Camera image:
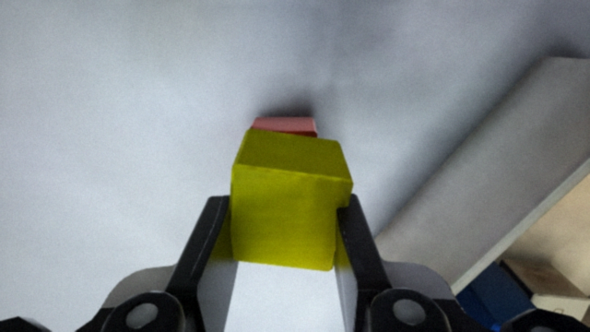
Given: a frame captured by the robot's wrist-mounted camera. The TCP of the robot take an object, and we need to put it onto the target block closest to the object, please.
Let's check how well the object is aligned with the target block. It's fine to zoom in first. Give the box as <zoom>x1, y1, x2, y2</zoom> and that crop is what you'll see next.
<zoom>190, 50, 380, 240</zoom>
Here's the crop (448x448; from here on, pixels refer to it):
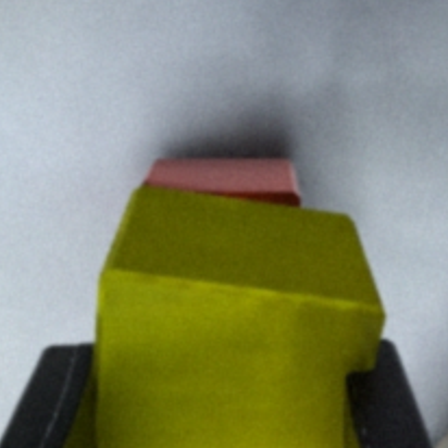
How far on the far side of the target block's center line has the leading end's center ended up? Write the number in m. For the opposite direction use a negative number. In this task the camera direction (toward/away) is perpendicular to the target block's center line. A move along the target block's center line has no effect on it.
-0.007
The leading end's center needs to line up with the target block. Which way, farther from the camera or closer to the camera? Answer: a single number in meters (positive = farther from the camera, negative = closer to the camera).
+0.007
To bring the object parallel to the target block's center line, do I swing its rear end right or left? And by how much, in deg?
left, 1 degree
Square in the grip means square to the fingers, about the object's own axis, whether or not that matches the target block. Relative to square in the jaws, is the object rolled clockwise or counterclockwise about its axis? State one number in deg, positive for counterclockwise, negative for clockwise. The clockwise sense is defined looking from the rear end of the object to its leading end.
-10
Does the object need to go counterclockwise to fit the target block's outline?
Yes
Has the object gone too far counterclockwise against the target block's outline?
No
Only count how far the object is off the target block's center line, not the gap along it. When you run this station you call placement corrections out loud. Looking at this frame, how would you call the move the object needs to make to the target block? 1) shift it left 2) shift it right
1
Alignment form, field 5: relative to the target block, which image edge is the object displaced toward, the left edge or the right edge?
Right edge
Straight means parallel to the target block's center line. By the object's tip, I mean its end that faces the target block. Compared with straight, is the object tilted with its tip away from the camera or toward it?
It's tilted with its tip toward the camera.
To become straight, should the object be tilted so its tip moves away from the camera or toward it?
It should be tilted so its tip moves away from the camera.
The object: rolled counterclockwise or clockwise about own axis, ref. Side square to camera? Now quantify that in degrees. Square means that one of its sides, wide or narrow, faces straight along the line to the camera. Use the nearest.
clockwise, 6 degrees
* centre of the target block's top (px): (217, 271)
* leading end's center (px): (231, 296)
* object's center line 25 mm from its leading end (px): (226, 396)
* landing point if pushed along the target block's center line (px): (235, 233)
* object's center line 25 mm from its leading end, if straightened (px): (225, 380)
